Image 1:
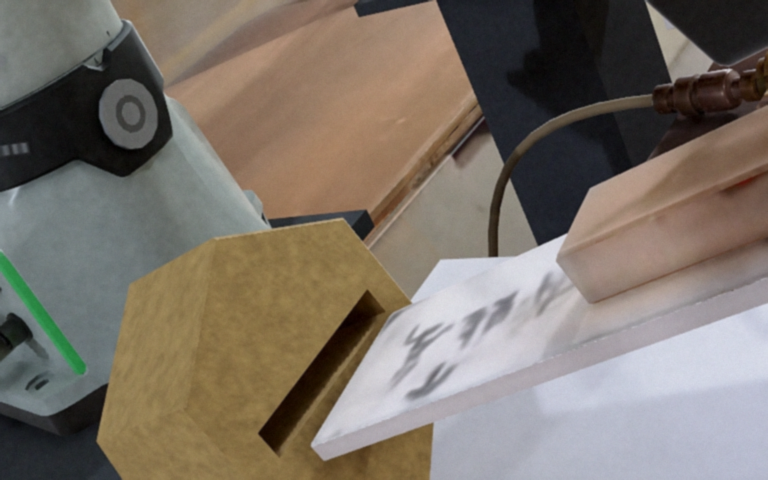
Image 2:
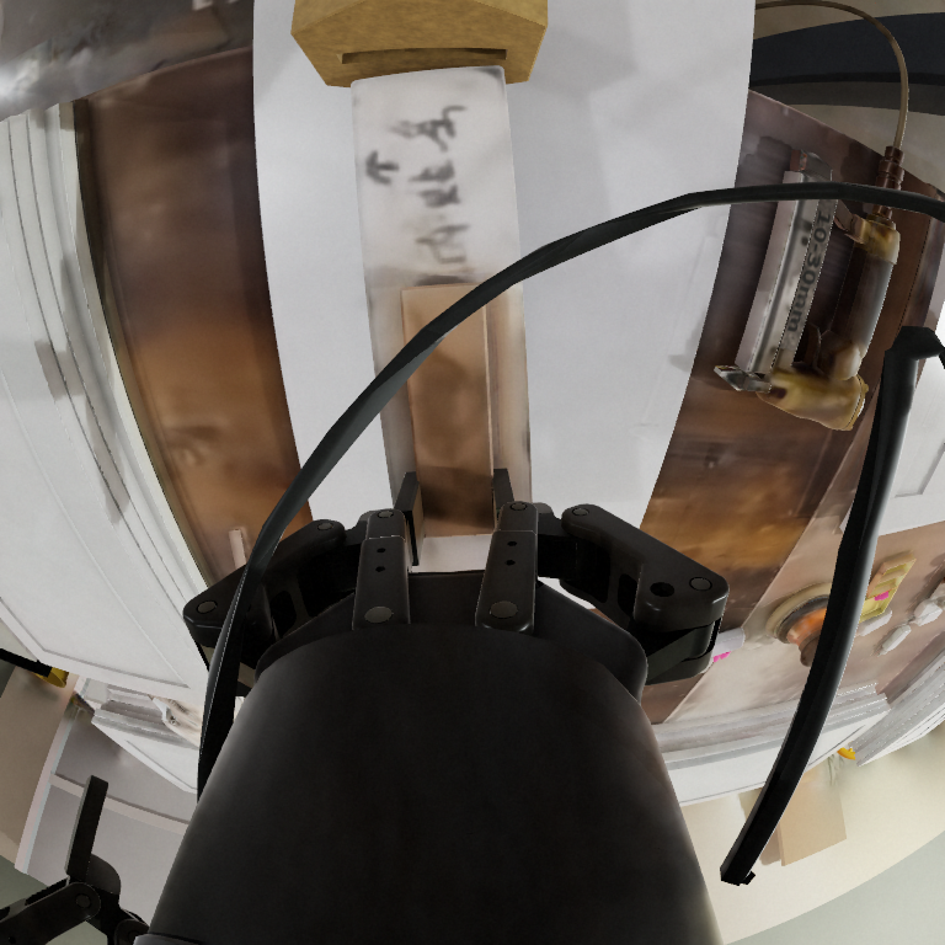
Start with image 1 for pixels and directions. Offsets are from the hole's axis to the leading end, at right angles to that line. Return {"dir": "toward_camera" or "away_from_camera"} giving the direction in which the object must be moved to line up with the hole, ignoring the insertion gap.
{"dir": "toward_camera"}

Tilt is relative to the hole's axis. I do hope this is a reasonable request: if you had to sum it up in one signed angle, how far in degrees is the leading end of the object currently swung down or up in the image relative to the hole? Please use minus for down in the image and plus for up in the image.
-2.1°

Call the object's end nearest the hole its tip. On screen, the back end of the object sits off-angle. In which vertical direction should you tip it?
Down

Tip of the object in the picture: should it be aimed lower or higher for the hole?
higher

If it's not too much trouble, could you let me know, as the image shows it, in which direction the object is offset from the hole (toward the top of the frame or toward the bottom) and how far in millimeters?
Toward the bottom of the frame, 6.9 mm

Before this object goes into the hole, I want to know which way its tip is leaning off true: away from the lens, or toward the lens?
Toward the lens

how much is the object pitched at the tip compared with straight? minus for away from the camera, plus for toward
+4.3°
